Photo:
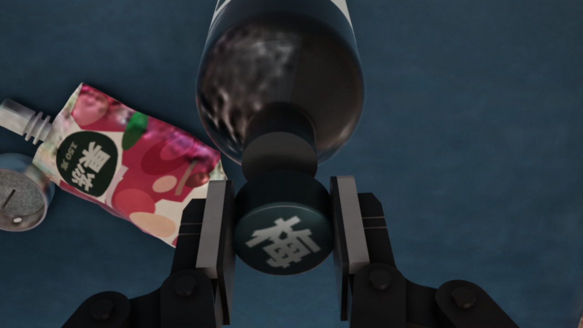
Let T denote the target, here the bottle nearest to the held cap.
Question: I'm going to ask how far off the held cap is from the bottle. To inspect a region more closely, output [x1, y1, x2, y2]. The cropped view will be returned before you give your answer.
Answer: [200, 110, 400, 310]
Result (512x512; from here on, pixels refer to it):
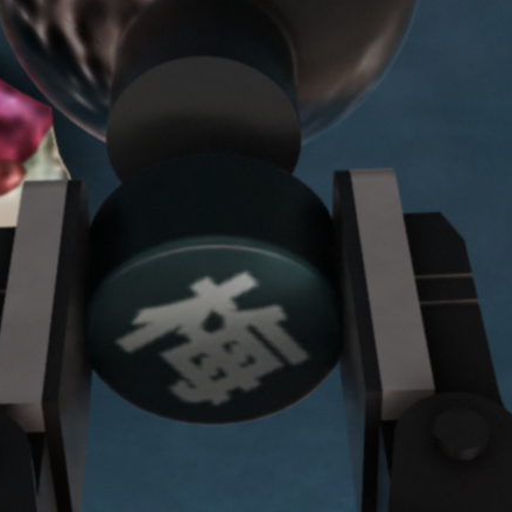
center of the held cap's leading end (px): [212, 249]
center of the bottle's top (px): [204, 141]
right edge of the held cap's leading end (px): [337, 249]
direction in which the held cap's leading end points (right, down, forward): [-0.03, -0.62, 0.78]
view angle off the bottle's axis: 32°
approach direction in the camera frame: [0.00, -0.53, 0.85]
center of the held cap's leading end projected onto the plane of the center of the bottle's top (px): [213, 191]
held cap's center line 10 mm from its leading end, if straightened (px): [211, 302]
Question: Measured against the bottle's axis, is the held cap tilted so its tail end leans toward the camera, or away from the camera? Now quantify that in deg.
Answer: 6° away
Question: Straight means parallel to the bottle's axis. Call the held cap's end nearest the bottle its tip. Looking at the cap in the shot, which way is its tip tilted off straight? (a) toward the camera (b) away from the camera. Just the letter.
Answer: a
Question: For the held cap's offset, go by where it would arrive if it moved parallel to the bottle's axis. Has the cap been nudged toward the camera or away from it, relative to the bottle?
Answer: Away from it
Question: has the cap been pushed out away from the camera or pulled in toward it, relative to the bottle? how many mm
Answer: pushed out away from the camera, 7 mm
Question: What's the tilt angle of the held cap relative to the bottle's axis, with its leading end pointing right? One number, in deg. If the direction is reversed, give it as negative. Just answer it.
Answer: -1
